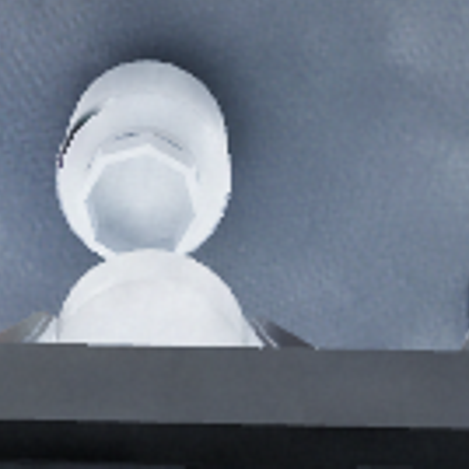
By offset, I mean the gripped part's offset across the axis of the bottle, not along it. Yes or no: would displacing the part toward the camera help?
Yes
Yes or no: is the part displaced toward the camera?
No
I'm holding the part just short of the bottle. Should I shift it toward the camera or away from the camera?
I should shift it toward the camera.
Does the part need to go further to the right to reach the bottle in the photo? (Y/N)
N
